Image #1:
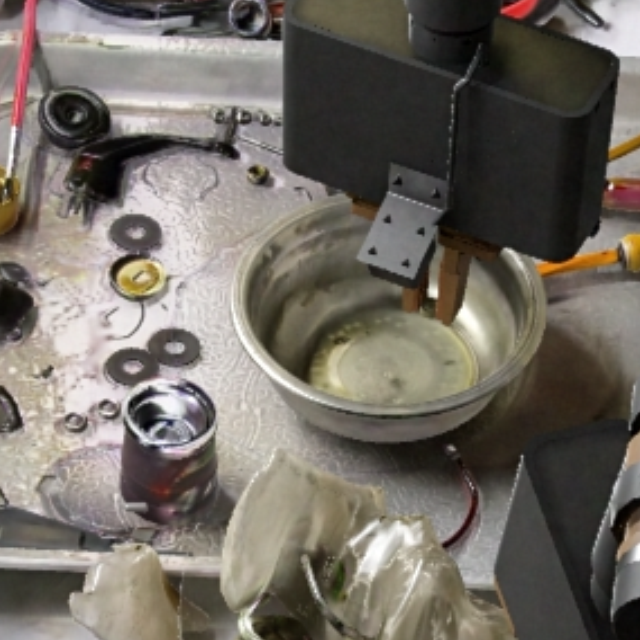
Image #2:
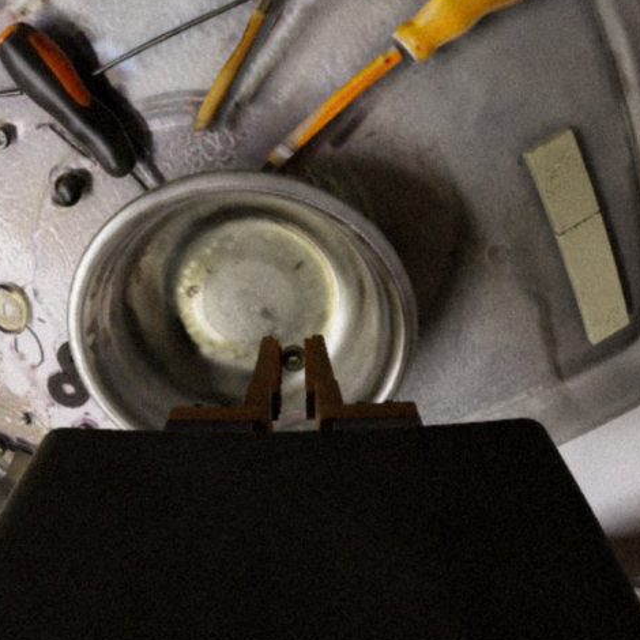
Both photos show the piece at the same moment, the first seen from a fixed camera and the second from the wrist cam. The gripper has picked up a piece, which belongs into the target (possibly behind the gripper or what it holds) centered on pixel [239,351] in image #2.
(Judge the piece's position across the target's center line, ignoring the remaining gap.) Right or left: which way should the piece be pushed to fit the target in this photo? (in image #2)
It should be pushed to the left.

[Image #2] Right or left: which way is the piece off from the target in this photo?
It's off to the right.
